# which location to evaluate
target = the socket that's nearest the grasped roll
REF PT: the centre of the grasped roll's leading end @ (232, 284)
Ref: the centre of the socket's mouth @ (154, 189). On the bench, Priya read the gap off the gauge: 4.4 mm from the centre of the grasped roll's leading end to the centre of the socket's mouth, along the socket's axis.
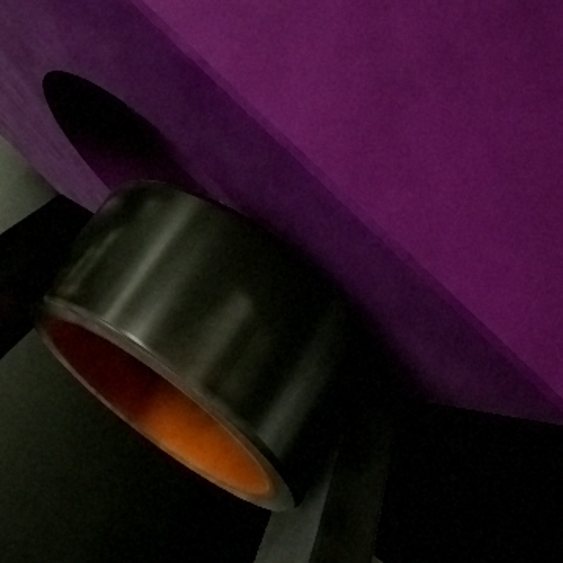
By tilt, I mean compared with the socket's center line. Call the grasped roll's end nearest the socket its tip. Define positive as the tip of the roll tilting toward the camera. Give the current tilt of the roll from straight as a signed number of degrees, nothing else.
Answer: -9
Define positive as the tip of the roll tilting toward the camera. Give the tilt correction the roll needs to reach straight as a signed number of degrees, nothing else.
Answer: 9
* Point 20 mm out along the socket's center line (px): (70, 275)
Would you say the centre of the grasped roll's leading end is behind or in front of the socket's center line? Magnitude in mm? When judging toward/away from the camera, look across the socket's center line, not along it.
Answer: 7.3 mm in front
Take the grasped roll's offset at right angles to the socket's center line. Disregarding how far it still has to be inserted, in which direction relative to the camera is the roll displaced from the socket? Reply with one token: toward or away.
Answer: toward
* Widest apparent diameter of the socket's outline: 321 px
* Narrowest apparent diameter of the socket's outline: 80 px
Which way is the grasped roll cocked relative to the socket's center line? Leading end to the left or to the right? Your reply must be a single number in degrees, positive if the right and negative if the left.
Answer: -6
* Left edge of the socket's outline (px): (42, 85)
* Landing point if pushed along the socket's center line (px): (251, 264)
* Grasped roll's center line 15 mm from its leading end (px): (177, 361)
